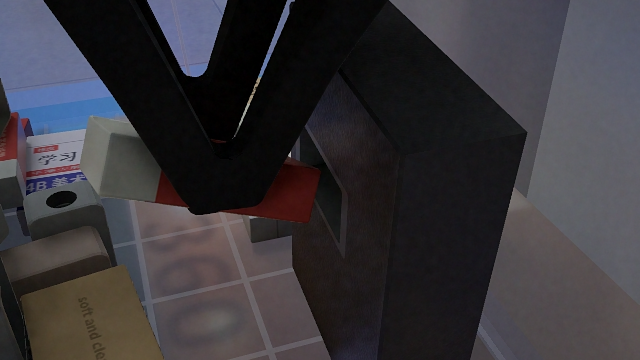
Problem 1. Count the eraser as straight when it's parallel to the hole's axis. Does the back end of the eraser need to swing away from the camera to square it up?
Yes
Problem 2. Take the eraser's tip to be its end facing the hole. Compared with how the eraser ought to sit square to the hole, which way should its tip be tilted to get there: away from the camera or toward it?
Toward it
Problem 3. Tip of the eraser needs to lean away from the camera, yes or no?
No
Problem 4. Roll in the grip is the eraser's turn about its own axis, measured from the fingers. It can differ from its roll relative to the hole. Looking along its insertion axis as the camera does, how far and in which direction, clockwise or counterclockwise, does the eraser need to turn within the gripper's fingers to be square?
It needs to turn 22° clockwise in the fingers.
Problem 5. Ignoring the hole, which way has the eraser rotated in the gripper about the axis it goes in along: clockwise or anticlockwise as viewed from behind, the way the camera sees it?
anticlockwise
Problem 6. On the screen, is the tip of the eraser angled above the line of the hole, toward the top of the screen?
No
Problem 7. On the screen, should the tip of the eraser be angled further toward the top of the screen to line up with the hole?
Yes
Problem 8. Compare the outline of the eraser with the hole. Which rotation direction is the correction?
Clockwise
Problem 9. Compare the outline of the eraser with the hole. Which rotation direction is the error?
Counterclockwise
